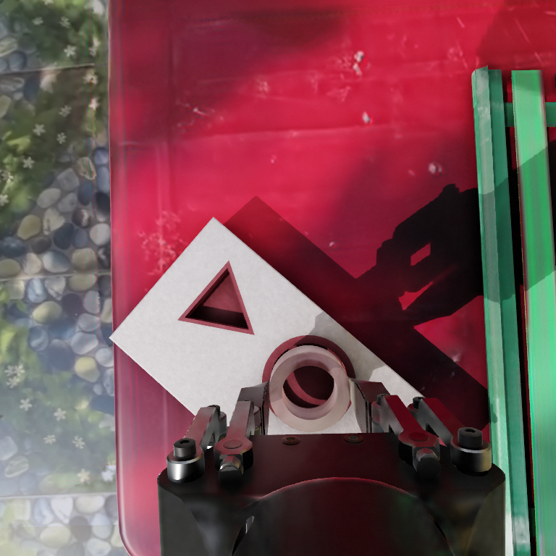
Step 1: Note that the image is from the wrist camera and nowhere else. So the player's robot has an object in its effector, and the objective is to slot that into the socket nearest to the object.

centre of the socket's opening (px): [308, 382]
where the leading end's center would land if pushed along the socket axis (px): [308, 381]
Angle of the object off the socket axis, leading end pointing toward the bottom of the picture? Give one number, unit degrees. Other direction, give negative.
-7.1
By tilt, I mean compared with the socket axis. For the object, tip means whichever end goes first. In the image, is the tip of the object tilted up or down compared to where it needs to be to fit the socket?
up
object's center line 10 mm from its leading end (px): [309, 388]
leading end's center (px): [308, 382]
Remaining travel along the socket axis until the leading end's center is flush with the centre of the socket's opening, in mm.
Unclear from nearly end-on: about 0 to 23 mm. A look from the side would settle it.
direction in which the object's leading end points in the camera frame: [0.02, -0.06, 1.00]
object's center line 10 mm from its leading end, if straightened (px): [308, 386]
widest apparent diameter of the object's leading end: 77 px
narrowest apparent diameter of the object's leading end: 75 px
